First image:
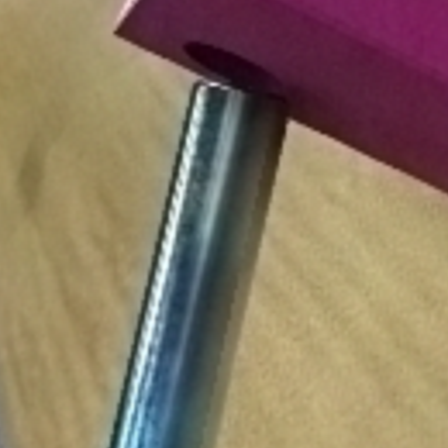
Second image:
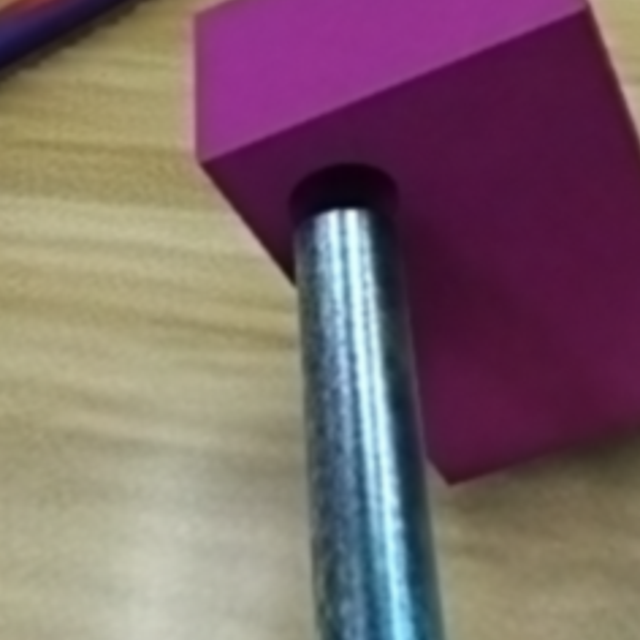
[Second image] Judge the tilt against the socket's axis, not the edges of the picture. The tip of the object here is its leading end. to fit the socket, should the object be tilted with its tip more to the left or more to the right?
left
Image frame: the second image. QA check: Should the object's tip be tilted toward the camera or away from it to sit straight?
The tip should be tilted 15° away from the camera.
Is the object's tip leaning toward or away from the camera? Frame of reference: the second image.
It's leaning toward the camera.
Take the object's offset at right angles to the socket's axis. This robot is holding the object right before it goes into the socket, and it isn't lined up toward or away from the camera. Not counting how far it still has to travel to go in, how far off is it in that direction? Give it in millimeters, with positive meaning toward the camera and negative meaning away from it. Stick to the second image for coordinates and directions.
-2.1 mm
